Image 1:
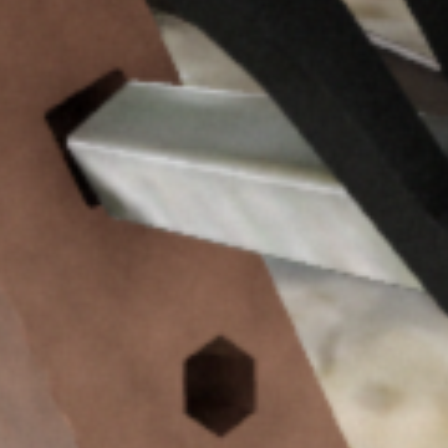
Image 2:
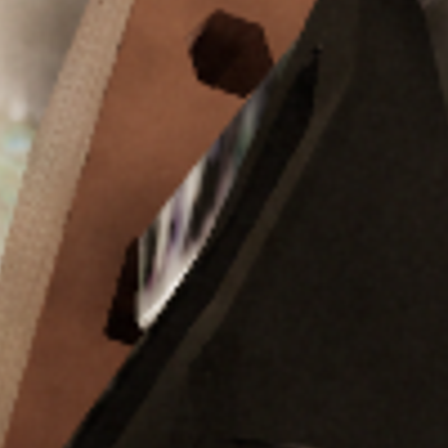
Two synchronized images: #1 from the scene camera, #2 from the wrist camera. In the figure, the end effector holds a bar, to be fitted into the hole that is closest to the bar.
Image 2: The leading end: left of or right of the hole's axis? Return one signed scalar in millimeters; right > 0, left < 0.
1.5
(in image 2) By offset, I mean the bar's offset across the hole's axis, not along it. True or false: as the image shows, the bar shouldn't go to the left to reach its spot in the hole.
False
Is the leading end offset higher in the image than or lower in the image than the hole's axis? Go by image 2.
Higher
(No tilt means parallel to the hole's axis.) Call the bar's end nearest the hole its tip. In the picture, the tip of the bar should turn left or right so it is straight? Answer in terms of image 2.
right
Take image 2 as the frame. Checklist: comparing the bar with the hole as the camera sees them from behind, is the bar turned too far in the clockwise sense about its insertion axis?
No
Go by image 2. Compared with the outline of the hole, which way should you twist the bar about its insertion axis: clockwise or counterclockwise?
Twist it clockwise.
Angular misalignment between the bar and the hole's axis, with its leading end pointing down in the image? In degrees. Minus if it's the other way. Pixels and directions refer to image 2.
9.7
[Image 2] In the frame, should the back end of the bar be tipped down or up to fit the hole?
down
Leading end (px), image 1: (116,148)
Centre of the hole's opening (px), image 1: (104,138)
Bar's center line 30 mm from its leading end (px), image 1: (270,176)
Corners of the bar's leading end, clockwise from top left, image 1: (59,139), (127,77), (171,156), (105,218)
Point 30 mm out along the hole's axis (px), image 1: (245,124)
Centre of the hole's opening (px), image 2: (167,301)
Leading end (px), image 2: (183,290)
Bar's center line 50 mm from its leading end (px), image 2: (330,125)
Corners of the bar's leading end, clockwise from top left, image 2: (136,236), (228,252), (231,344), (135,331)
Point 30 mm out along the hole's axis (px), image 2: (228,247)
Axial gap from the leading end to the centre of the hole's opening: 3.5 mm
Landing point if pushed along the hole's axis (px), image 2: (177,296)
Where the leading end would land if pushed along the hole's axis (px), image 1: (102,149)
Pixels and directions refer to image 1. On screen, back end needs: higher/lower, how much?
Higher, 10.3°
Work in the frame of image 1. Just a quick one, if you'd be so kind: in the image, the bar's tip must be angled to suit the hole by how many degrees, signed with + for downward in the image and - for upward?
+10.3°
